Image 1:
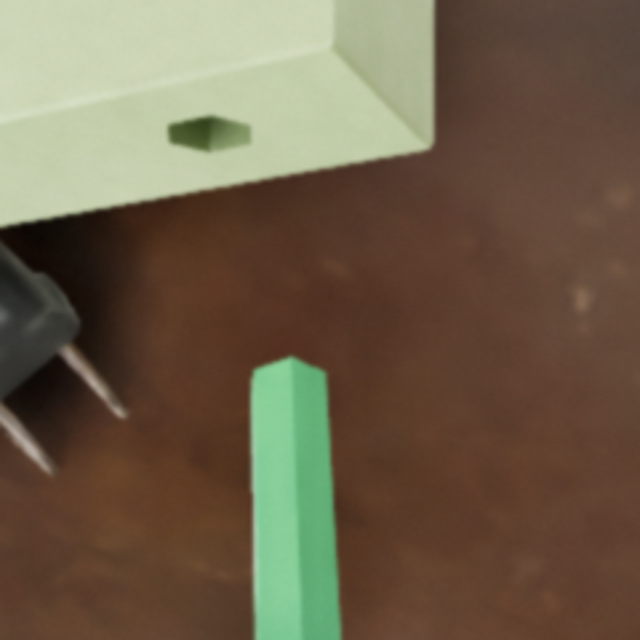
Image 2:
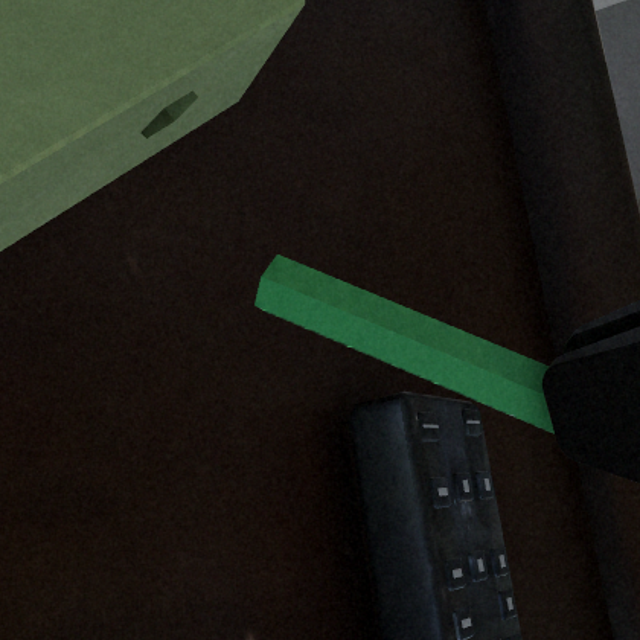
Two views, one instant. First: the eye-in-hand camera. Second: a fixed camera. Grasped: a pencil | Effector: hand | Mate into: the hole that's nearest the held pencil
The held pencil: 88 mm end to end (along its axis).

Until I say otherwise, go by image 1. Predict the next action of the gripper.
Tilt the pencil's tail end 31° further from the camera, pivoting on its leading end. Move the pencil 7.5 mm to the left and 9.5 mm nearer to the camera. Then guide it straight in.
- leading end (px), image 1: [288, 383]
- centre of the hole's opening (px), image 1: [210, 134]
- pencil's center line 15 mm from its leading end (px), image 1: [292, 508]
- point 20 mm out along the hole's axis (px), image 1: [207, 353]
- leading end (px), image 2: [269, 282]
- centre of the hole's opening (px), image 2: [169, 114]
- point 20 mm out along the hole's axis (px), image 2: [285, 251]
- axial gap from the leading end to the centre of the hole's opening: 20.8 mm
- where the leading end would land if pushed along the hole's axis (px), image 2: [158, 150]
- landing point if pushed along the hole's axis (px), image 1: [289, 171]
